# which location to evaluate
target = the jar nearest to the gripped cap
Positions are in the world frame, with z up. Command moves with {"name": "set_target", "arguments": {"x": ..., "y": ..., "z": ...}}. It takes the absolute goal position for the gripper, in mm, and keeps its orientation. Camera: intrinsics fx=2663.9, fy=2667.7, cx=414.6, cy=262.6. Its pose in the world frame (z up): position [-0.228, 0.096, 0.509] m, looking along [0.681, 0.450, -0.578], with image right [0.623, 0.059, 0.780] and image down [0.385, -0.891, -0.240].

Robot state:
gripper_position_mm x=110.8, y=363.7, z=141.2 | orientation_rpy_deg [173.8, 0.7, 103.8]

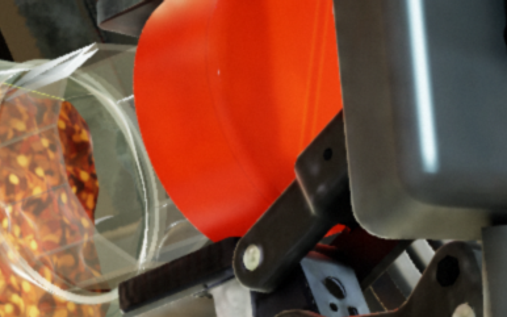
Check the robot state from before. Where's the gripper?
x=110.8, y=363.7, z=141.2
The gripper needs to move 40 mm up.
{"name": "set_target", "arguments": {"x": 110.8, "y": 363.7, "z": 181.2}}
